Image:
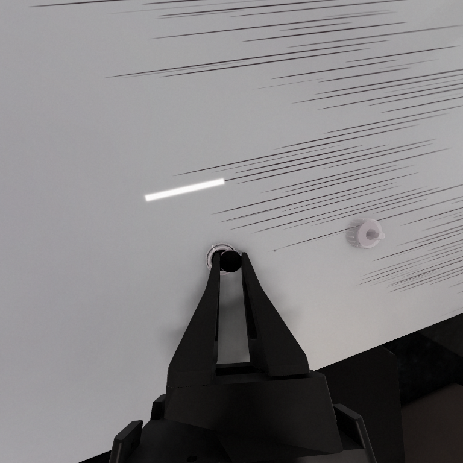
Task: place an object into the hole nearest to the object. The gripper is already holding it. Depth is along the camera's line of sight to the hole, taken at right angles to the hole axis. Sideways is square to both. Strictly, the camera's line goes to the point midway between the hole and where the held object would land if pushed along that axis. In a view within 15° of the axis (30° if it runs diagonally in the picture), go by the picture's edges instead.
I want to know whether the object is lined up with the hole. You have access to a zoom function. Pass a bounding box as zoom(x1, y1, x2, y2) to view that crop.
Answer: zoom(180, 190, 280, 290)
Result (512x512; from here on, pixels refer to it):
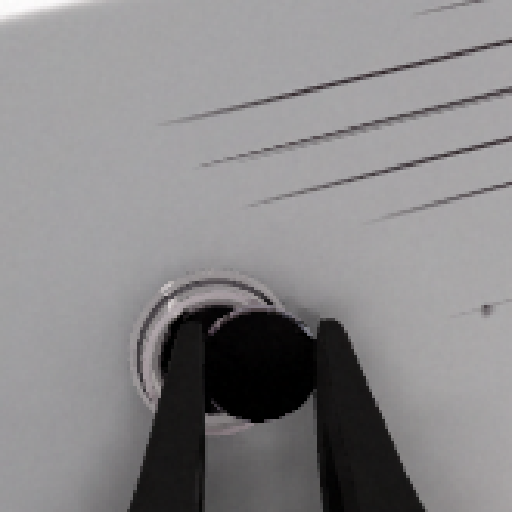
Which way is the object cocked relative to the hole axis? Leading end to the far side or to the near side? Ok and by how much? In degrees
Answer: Near side, 1°
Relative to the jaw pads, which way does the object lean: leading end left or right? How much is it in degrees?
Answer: Hard to tell from this view: somewhere between 11° left and 28° right. I'd look again from closer, or from another side.
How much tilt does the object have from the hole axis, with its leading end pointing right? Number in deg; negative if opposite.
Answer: 7
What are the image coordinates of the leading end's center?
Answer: [258, 360]
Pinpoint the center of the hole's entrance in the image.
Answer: [218, 364]
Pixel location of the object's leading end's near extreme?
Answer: [236, 307]
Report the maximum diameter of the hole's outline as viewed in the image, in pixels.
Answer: 133 px
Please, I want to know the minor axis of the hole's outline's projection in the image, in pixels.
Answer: 125 px
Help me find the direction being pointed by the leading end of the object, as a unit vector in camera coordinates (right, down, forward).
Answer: [-0.06, -0.19, 0.98]
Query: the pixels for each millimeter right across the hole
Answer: 5.9
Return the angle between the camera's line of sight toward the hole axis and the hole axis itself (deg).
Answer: 19°
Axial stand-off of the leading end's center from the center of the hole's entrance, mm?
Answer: 2.7 mm
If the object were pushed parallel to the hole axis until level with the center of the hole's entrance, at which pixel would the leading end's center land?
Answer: [256, 355]
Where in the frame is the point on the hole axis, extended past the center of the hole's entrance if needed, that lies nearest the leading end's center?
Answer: [219, 369]
